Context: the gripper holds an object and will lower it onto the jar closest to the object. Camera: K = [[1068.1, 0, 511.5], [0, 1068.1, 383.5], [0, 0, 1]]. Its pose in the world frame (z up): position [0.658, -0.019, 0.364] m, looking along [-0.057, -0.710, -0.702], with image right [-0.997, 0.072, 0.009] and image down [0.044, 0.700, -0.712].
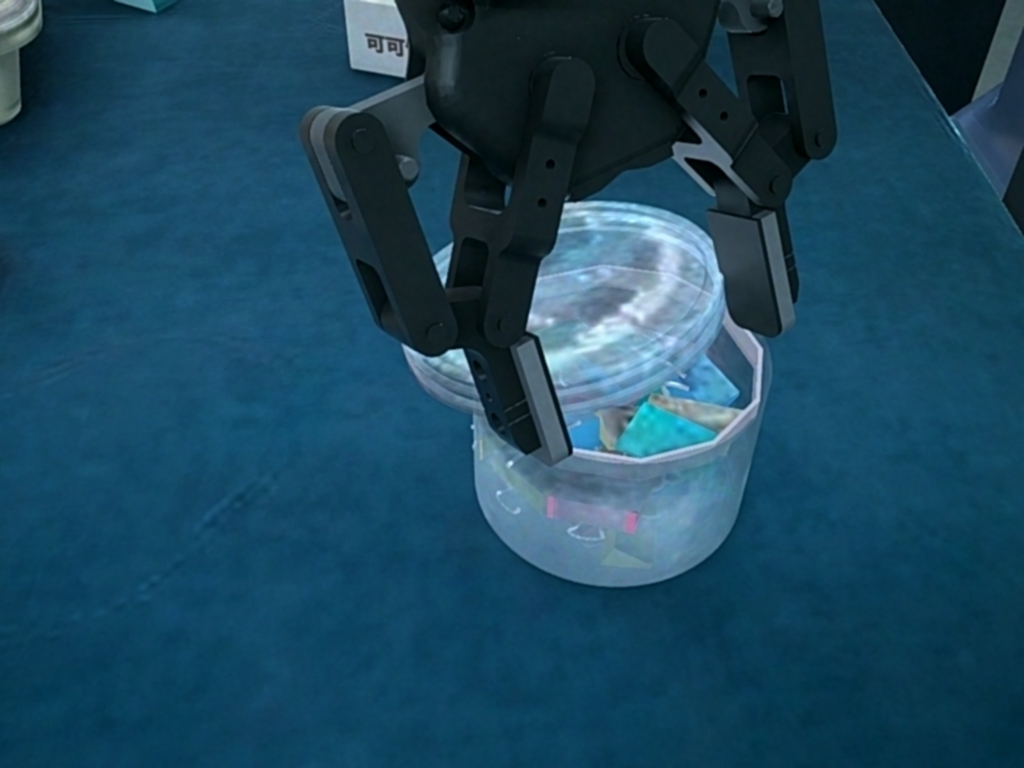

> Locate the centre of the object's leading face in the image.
(562, 316)
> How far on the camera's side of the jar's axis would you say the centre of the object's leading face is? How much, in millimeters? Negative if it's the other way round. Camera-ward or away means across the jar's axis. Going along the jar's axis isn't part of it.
2
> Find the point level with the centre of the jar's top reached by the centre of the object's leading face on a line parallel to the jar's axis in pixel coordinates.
(560, 354)
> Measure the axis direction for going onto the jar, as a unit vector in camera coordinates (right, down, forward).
[-0.01, 0.71, 0.70]
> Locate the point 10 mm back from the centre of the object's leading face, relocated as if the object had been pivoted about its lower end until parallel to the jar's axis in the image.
(563, 291)
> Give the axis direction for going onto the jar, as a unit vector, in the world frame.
[0.00, 0.00, -1.00]
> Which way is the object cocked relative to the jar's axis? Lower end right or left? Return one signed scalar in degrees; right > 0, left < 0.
12
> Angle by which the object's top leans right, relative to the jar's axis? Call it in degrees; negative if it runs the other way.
-12
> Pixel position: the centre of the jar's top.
(620, 353)
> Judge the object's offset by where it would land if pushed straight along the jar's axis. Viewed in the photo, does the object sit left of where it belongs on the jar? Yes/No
Yes
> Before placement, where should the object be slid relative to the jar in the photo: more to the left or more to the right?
It should be slid more to the right.
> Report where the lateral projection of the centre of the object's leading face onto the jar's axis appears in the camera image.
(624, 315)
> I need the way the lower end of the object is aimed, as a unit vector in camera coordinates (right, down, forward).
[0.20, 0.78, 0.60]
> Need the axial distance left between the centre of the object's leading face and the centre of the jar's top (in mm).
16 mm
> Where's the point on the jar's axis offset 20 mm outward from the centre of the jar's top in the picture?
(625, 306)
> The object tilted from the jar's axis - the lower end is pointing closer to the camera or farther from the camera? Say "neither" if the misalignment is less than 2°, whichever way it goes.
closer
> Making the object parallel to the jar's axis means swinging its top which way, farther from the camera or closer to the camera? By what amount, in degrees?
closer, 6°
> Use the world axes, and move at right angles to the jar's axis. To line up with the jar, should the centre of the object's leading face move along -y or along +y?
+y
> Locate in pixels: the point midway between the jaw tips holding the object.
(659, 389)
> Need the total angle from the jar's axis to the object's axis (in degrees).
14°
